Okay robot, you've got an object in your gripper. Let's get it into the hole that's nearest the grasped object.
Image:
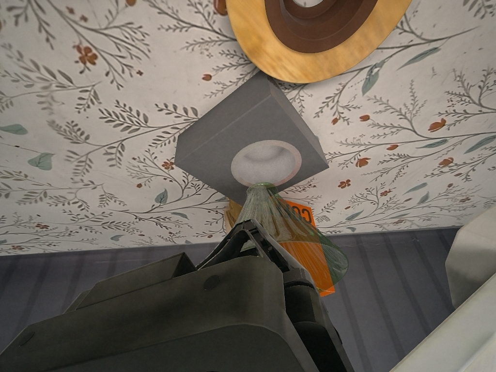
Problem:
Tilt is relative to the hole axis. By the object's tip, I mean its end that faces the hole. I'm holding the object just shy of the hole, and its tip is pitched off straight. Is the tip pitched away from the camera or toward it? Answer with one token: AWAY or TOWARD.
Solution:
AWAY
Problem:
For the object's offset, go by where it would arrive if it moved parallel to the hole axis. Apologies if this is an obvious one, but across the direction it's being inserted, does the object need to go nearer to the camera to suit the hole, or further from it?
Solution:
nearer
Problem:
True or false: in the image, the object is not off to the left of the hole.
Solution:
False
